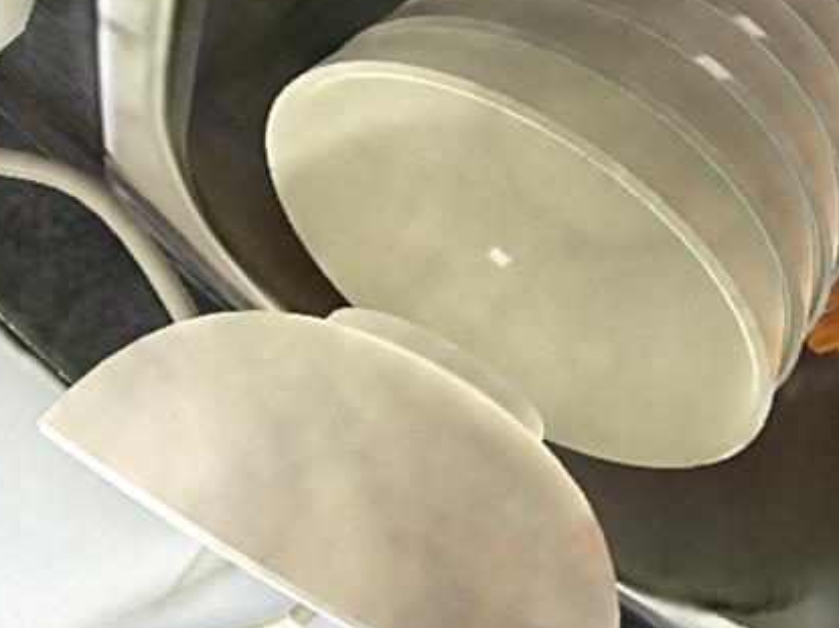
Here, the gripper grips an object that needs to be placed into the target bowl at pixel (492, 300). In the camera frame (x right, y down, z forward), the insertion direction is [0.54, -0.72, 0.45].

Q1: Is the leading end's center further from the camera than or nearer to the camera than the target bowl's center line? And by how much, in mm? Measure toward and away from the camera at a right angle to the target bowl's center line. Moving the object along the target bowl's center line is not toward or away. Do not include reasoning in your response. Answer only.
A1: further, 9.7 mm
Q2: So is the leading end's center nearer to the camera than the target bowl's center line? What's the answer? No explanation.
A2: no
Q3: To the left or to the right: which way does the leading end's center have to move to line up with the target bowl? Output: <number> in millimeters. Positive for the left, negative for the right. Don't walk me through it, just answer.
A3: -0.4
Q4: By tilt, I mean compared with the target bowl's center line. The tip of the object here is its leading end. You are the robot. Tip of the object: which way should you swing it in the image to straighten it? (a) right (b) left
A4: a
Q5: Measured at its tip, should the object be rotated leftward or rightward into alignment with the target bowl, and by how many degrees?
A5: Rightward, 5°
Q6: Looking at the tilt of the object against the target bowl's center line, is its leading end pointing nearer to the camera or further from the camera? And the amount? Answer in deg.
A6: 0°
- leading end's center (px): (432, 382)
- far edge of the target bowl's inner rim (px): (439, 375)
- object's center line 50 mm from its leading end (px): (307, 600)
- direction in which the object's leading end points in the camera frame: [0.46, -0.77, 0.45]
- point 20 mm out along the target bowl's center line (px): (437, 378)
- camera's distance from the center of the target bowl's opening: 16.2 cm
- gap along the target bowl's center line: 17.8 mm
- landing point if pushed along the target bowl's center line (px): (479, 316)
